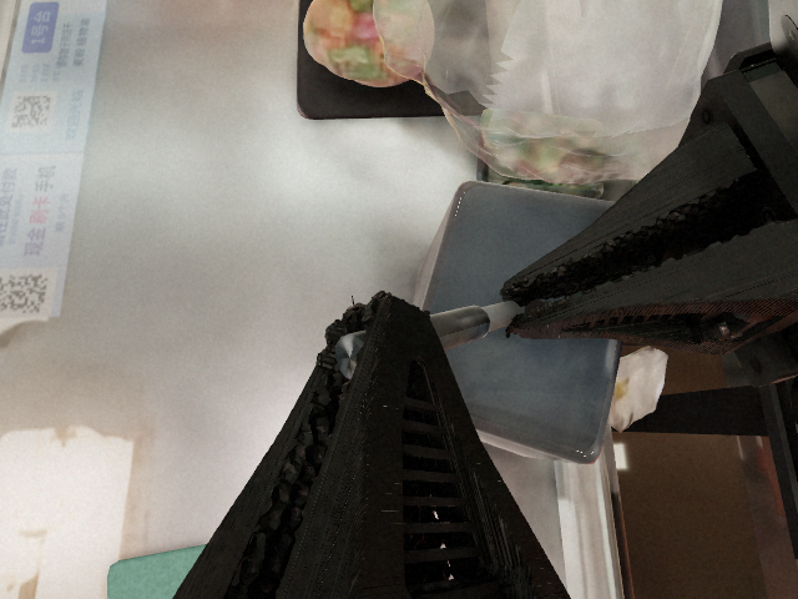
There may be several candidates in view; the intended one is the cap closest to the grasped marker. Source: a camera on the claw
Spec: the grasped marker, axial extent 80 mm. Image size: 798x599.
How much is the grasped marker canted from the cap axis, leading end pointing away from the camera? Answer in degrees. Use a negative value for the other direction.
8
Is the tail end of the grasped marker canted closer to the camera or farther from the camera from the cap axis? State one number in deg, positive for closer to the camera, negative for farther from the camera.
8
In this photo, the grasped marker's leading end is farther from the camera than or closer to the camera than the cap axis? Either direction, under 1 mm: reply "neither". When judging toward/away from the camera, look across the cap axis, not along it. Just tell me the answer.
farther
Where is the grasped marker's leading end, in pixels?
(510, 312)
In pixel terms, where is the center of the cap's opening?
(535, 312)
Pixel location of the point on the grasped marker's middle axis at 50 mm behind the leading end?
(428, 335)
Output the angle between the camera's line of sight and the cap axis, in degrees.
29 deg
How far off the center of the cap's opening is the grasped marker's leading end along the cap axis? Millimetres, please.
12 mm
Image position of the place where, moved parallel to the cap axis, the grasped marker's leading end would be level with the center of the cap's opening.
(527, 316)
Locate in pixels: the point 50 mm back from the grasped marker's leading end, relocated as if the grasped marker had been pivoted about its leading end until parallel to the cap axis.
(415, 290)
